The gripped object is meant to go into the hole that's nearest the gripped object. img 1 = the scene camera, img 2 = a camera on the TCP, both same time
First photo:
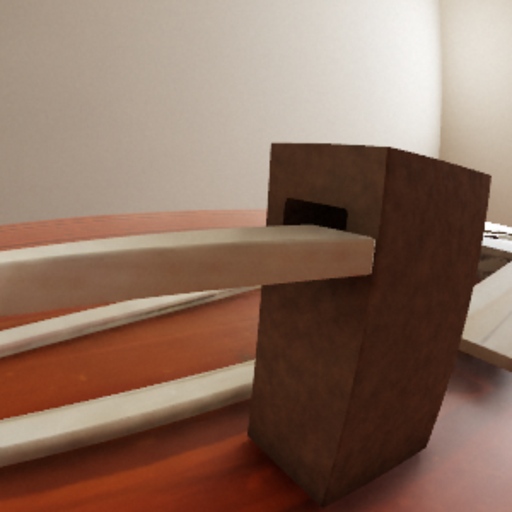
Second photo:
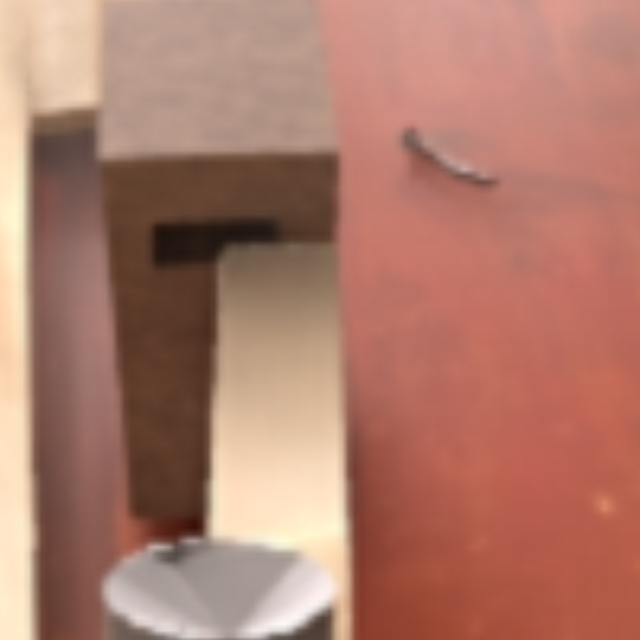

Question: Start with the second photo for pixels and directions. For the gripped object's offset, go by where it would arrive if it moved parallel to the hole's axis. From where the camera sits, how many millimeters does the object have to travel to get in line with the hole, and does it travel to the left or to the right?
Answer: 8.8 mm, to the left
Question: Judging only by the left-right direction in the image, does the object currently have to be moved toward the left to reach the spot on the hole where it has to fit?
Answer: Yes
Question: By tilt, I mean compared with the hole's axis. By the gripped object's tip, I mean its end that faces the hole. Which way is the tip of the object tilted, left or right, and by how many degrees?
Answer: Right, 4 degrees
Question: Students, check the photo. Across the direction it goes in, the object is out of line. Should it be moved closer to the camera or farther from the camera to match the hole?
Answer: Closer
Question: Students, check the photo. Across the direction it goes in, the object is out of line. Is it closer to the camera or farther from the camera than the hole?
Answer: Farther
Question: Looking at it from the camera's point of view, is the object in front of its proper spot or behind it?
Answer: behind
